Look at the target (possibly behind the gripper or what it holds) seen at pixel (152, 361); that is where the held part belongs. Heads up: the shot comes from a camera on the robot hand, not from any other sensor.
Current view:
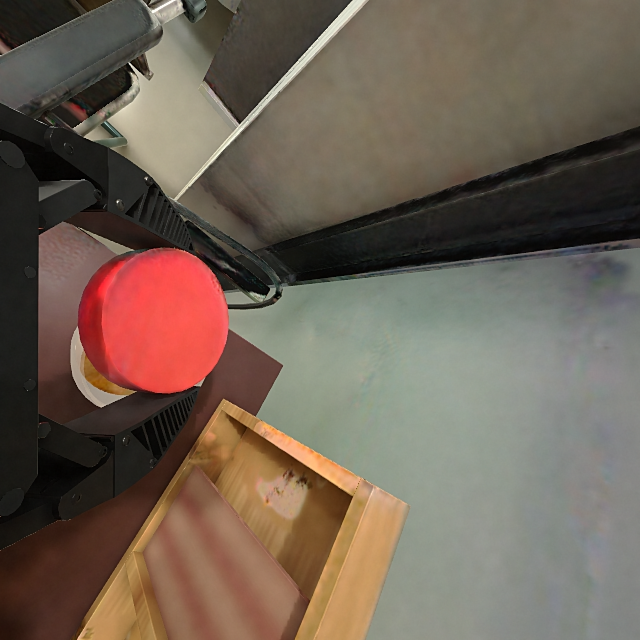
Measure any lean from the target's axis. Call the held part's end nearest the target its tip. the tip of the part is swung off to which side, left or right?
left
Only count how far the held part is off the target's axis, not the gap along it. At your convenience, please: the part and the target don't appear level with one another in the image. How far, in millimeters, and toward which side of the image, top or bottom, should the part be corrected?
Toward the bottom, 23.8 mm
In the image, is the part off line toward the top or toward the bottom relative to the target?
Toward the top
